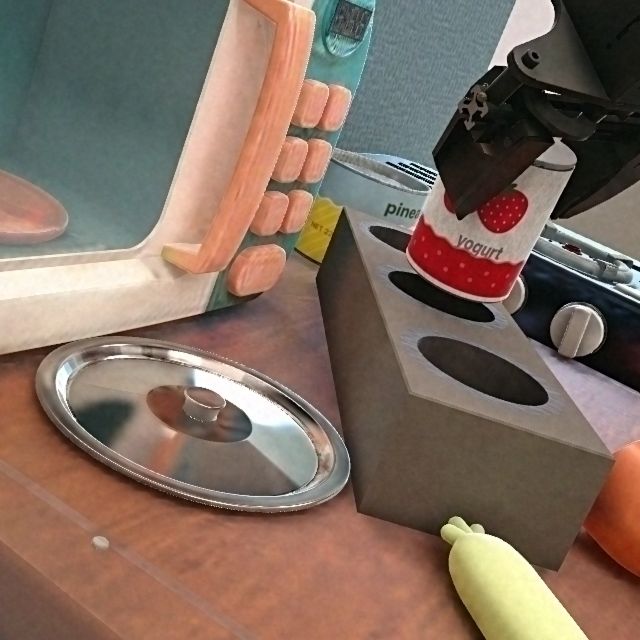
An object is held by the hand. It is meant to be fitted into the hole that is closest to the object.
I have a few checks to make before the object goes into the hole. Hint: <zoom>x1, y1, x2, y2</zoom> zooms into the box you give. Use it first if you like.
<zoom>330, 170, 560, 400</zoom>
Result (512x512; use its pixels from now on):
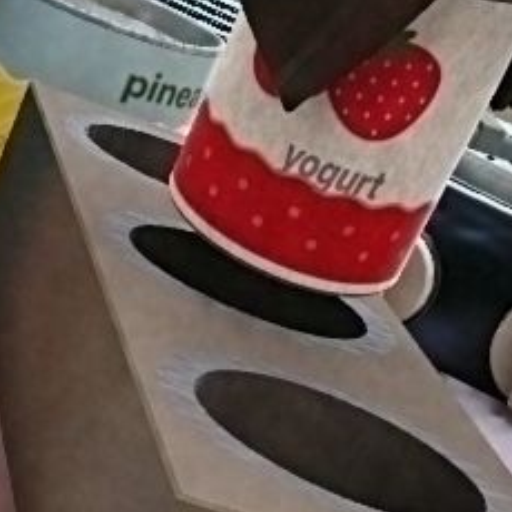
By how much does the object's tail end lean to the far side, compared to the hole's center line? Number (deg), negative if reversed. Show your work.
If it were straight, the object would be seen about 78° from end-on
It's seen about 67° from end-on
Its tail end leans 78 - 67 = 11° to the near side, so its lower end points to the far side
=> -11
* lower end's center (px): [282, 229]
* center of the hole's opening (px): [247, 280]
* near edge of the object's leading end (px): [261, 276]
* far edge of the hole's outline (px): [259, 254]
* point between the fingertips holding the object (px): [377, 43]
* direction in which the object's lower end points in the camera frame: [-0.32, 0.81, 0.49]
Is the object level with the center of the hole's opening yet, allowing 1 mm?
no
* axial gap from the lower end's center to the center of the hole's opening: 11.0 mm
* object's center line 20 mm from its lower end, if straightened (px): [327, 126]
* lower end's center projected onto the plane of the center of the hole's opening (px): [258, 284]
